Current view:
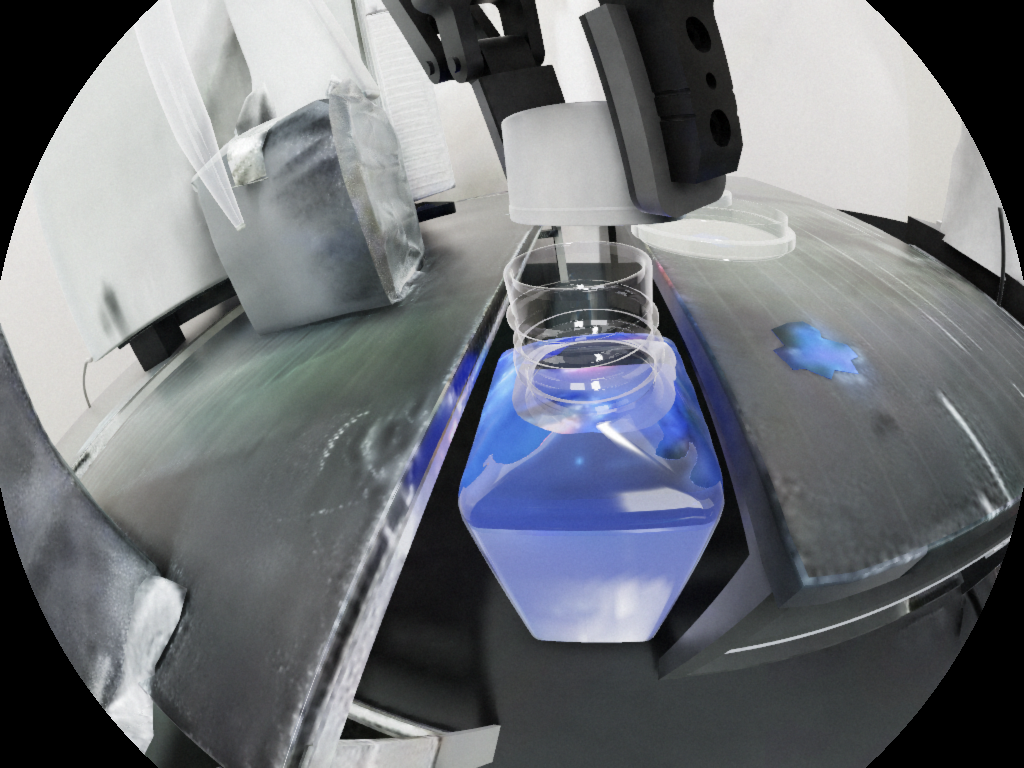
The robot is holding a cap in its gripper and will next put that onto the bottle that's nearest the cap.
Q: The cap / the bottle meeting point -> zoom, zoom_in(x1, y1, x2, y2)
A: zoom_in(340, 0, 720, 380)
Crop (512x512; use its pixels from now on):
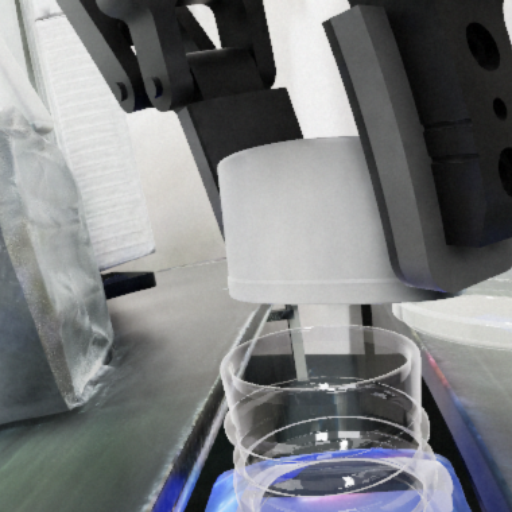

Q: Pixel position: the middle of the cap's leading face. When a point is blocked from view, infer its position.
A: x=348, y=286

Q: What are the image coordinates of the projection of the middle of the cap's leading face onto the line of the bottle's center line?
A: x=312, y=298

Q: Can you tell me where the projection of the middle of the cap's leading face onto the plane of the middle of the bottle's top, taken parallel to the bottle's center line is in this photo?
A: x=353, y=333

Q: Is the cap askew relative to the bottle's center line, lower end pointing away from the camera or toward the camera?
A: toward

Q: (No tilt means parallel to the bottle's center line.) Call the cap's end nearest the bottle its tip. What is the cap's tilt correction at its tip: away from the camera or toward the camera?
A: The tip needs 3° away from the camera.

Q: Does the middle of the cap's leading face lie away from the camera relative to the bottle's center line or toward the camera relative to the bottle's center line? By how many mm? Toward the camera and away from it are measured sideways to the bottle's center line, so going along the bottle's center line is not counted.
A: 8 mm away

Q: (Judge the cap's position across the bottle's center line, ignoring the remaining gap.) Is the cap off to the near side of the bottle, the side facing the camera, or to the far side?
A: far
